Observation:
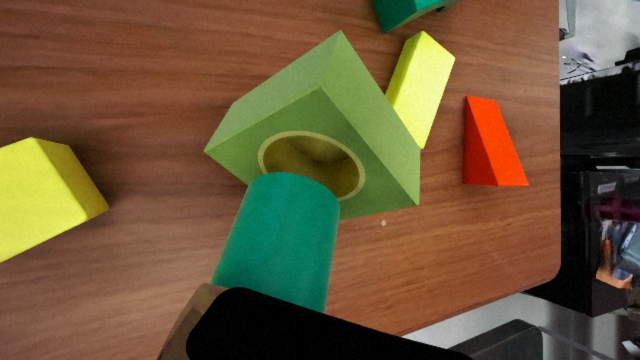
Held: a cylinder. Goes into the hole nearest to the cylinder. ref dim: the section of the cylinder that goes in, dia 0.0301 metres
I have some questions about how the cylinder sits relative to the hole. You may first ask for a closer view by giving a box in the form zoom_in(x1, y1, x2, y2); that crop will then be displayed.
zoom_in(180, 100, 400, 320)
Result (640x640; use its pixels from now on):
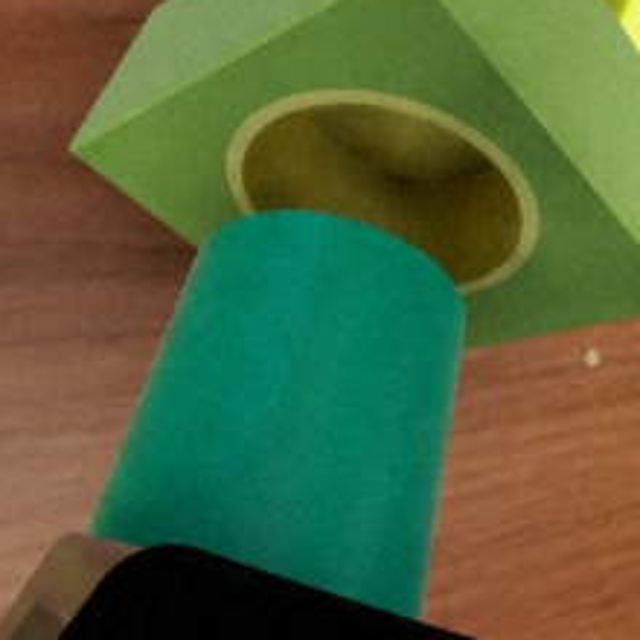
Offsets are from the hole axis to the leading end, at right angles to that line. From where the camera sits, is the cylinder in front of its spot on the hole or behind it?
behind
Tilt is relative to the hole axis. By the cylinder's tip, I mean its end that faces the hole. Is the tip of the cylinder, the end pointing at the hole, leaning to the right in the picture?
No
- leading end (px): [331, 294]
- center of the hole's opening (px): [379, 208]
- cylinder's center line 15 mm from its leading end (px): [295, 419]
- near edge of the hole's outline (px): [411, 113]
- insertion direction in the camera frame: [0.22, -0.78, 0.59]
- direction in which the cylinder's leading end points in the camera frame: [0.18, -0.78, 0.60]
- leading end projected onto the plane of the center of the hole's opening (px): [349, 237]
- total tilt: 2°
